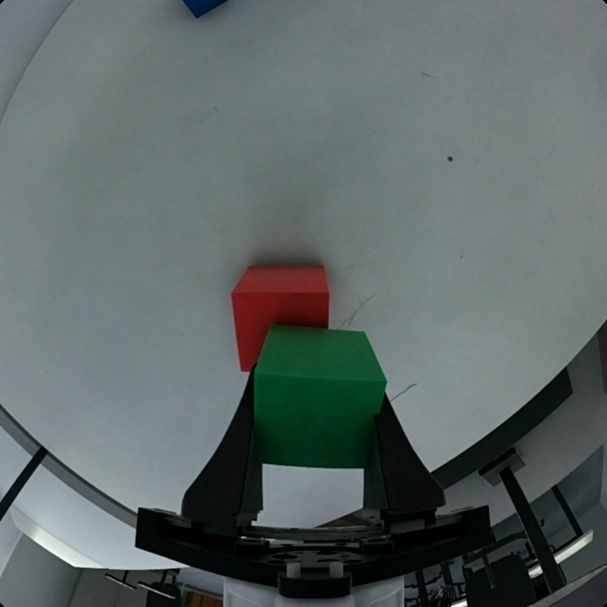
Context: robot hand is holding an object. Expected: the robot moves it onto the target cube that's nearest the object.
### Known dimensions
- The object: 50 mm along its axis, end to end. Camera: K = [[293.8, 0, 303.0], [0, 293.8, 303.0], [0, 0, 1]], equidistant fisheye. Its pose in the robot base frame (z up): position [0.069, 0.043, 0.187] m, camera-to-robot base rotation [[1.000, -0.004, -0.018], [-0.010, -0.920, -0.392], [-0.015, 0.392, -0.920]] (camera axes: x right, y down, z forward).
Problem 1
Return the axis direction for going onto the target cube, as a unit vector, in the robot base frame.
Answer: [0.00, 0.00, -1.00]
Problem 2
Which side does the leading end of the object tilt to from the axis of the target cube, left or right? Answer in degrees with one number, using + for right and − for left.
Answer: 1
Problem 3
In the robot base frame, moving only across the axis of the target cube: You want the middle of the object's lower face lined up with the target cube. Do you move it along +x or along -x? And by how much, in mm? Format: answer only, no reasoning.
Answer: -x, 17.5 mm
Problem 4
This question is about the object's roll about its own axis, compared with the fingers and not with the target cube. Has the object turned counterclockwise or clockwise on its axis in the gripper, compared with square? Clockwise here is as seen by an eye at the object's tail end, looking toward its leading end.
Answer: Clockwise
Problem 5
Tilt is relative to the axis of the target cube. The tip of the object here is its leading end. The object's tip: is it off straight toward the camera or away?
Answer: Away, by 6°.
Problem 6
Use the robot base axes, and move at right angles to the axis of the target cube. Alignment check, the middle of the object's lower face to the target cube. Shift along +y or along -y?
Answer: +y
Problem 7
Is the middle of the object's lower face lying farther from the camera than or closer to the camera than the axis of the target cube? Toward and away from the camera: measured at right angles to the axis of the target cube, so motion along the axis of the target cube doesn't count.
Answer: Farther
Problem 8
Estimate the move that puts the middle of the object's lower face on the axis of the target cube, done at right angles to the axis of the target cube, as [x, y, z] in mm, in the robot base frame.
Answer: [-17.5, 19.0, 0.0]
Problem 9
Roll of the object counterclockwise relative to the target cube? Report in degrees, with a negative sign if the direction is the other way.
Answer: -5
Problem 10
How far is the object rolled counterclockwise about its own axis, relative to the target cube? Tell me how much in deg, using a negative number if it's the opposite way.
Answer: -5
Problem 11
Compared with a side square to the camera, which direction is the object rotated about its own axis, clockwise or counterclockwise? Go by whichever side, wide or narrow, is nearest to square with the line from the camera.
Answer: Clockwise
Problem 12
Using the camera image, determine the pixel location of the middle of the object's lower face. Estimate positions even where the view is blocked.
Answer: (314, 369)
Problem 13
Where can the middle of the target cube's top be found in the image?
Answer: (281, 335)
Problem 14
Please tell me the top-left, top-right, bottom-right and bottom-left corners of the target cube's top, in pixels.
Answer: (230, 292), (329, 291), (327, 373), (240, 372)
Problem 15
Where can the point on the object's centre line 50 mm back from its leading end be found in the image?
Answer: (315, 428)
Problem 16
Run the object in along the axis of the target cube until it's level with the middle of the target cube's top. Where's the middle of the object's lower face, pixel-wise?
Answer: (313, 365)
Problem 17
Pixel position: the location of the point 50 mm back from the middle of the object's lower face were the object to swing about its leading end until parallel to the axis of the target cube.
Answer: (315, 437)
